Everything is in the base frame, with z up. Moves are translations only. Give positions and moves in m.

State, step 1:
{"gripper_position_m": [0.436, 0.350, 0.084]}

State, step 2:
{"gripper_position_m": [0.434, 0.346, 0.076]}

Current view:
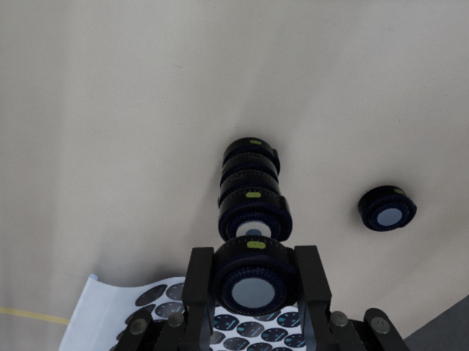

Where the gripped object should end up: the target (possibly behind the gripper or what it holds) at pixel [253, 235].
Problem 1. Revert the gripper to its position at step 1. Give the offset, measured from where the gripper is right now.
[0.002, 0.004, 0.008]

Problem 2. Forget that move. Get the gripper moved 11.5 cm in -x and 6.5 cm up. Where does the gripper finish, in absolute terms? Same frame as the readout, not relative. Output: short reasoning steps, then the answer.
Now at [0.434, 0.346, 0.076]
Move by [-0.115, 0.000, 0.065]
x: 0.434 - 0.115 = 0.319
y: 0.346 + 0.000 = 0.346
z: 0.076 + 0.065 = 0.141
Answer: [0.319, 0.346, 0.141]
